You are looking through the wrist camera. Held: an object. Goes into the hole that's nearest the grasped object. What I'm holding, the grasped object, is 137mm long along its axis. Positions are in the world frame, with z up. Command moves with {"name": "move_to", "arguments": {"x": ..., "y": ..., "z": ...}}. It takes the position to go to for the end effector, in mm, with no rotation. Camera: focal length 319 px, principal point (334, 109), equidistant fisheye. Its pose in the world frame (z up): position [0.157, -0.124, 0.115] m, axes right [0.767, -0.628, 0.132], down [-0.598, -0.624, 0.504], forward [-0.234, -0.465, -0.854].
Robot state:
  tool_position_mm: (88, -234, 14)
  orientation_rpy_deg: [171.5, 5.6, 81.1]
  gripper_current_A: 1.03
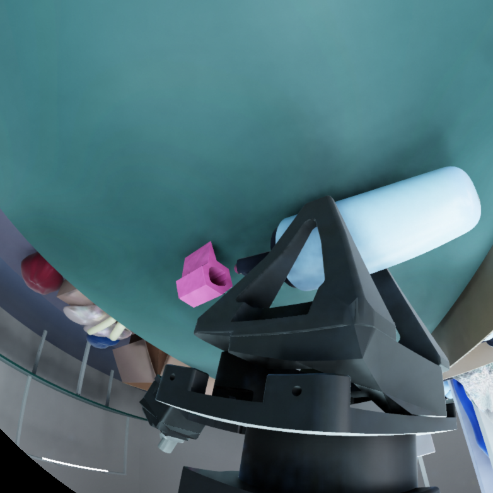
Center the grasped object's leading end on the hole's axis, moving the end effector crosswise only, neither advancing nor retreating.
{"name": "move_to", "arguments": {"x": 88, "y": -226, "z": 20}}
